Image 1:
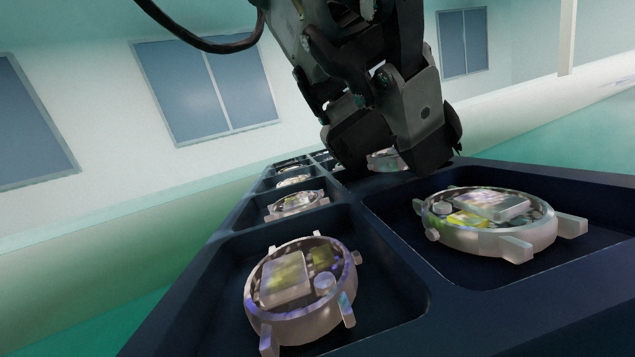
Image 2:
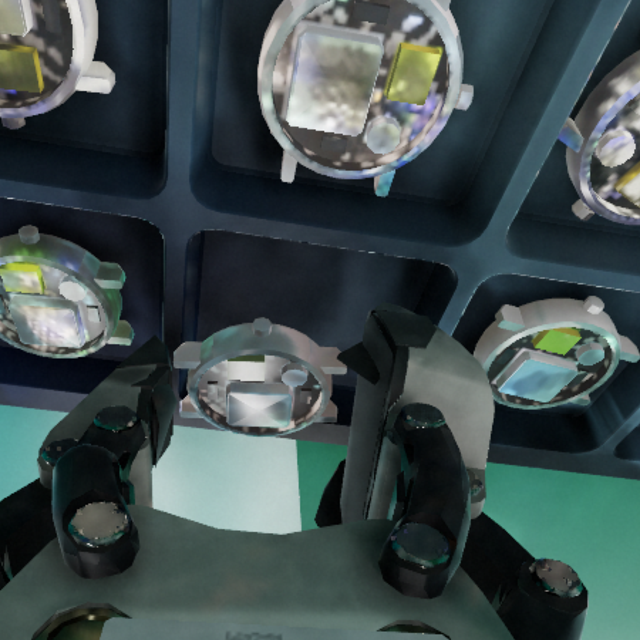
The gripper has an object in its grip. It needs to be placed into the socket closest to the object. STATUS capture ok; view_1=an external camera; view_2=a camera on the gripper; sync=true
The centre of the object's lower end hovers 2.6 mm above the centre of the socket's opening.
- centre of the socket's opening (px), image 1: (381, 169)
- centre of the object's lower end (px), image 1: (399, 164)
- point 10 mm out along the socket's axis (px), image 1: (378, 155)
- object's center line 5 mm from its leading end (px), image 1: (397, 157)
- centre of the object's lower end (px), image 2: (260, 368)
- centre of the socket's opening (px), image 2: (303, 345)
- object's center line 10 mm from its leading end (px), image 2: (259, 397)
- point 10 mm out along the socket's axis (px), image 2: (302, 374)
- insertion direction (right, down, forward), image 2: [0.04, -0.78, 0.63]
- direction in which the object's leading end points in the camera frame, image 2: [0.01, -0.78, 0.63]
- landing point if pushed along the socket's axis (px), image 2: (260, 361)
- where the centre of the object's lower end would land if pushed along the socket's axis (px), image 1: (399, 168)
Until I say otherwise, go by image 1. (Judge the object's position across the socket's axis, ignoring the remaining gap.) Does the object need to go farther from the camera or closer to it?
Farther from the camera, by 5.2 mm.
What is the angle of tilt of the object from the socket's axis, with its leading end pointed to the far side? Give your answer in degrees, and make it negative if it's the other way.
-1.3
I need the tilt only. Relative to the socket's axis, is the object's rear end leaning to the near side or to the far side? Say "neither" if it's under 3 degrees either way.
neither
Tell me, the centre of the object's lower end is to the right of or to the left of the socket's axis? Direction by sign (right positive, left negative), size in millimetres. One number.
11.7
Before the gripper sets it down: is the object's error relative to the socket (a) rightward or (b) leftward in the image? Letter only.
a
